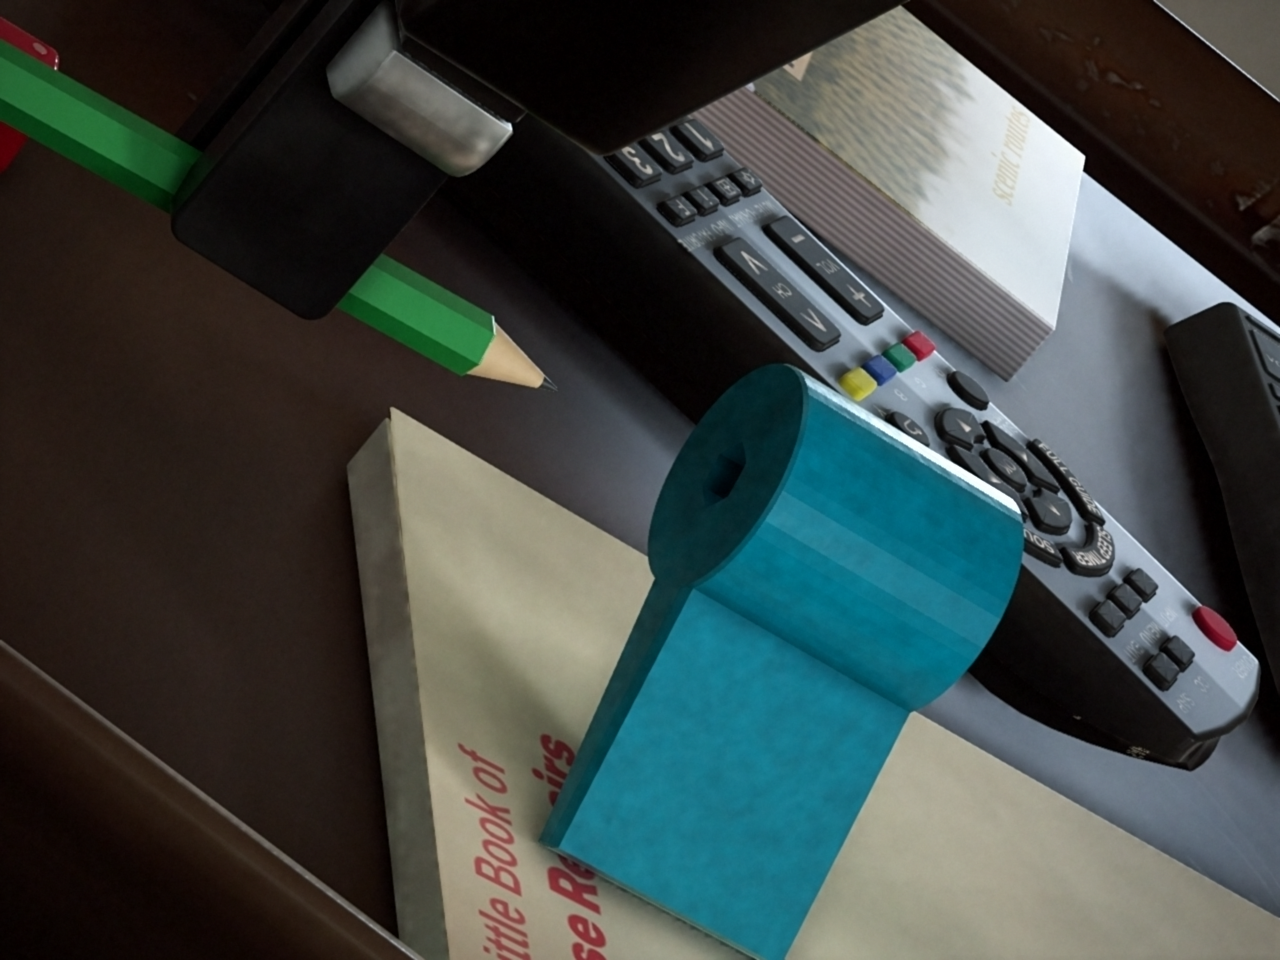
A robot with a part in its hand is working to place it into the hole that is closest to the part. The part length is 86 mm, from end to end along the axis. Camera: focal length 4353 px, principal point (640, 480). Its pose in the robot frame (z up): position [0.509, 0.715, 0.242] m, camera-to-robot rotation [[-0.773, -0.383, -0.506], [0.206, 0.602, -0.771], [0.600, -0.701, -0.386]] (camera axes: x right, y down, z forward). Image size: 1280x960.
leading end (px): (557, 390)
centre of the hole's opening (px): (724, 474)
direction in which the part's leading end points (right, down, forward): [0.80, 0.45, 0.39]
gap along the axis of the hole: 23.2 mm
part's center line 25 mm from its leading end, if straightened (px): (380, 287)
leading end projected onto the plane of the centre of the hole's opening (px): (715, 483)

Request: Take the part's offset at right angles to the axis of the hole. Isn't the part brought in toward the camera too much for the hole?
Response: No

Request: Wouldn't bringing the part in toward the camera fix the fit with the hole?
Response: Yes

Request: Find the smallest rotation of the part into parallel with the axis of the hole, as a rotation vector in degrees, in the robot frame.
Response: [0, -1, 0]

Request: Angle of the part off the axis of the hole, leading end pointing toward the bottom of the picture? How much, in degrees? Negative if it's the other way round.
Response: -1

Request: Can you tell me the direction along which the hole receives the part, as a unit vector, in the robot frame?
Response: [-0.99, 0.14, 0.00]
